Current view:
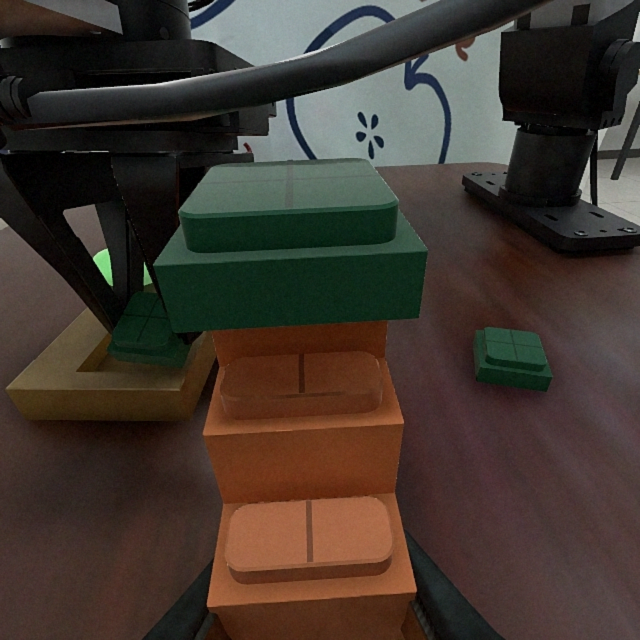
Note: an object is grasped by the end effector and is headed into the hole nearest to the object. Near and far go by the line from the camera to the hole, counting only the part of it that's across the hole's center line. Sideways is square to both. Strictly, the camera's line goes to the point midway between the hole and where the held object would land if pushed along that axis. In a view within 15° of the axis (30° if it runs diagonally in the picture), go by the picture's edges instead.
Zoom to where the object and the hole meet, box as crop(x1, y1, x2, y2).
crop(0, 140, 290, 430)
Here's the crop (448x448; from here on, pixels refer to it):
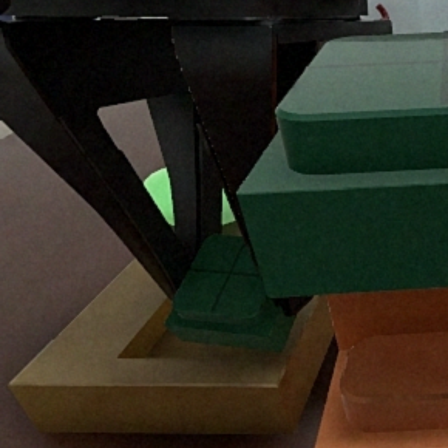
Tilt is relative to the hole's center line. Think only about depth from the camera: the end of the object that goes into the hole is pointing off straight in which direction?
Away from the camera
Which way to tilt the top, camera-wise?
Away from the camera.
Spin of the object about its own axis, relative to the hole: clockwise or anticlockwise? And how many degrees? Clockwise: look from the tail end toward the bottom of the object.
8.4° clockwise
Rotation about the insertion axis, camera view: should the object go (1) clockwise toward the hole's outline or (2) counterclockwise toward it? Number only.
2
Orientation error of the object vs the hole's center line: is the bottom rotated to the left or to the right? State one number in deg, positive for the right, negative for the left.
14.3
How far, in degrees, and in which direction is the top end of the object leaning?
14.3° to the left
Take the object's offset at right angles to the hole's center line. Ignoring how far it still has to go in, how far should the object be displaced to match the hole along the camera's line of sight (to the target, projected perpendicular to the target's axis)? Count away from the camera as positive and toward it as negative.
+13.9 mm
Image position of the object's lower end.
(251, 299)
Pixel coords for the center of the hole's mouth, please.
(205, 319)
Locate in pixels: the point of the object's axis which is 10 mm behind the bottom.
(236, 281)
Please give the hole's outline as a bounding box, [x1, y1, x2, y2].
[115, 286, 282, 359]
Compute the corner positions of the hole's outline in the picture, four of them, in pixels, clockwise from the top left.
(176, 286), (282, 286), (239, 359), (115, 358)
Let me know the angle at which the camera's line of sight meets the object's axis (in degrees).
41.2
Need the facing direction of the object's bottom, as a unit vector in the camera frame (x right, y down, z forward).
[0.09, 0.55, 0.83]
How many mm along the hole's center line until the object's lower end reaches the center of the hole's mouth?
10.8 mm
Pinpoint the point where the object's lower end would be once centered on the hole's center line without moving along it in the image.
(194, 291)
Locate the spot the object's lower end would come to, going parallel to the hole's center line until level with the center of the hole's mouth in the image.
(260, 328)
